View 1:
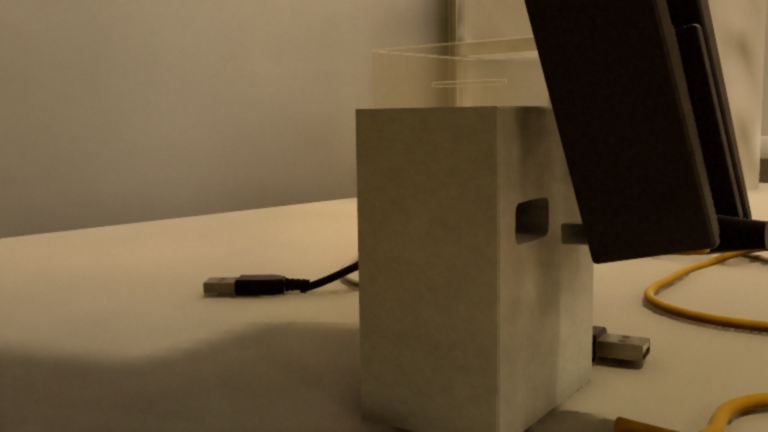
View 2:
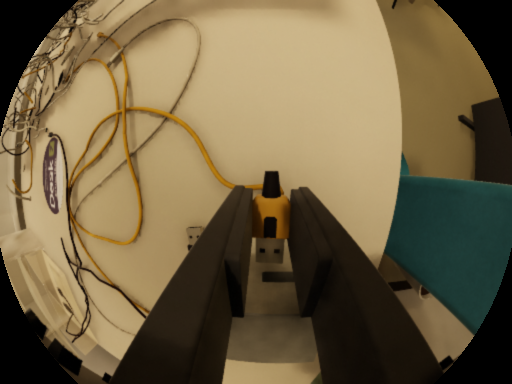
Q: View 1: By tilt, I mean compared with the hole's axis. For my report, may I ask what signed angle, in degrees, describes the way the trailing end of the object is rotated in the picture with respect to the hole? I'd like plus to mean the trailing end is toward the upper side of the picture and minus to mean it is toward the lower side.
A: +3°
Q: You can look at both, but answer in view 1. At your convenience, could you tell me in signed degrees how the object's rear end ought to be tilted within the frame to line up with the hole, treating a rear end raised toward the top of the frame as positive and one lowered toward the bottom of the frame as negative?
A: -3°
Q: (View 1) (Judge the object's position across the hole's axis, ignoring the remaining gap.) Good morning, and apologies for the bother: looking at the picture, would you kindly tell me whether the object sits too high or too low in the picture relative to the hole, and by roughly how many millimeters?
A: Too low, by 1.9 mm
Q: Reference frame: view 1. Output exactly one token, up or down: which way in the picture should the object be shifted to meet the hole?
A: up
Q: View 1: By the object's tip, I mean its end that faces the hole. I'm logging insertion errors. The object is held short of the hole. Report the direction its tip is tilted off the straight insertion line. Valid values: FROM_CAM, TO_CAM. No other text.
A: FROM_CAM
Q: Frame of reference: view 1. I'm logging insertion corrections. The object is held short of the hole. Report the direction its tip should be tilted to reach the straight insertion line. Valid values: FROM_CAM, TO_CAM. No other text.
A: TO_CAM
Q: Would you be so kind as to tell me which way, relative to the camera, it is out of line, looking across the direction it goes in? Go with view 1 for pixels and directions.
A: Away from the camera
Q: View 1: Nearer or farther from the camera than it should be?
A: farther
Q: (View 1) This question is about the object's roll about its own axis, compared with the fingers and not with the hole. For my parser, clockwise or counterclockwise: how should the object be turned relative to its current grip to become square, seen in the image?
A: counterclockwise
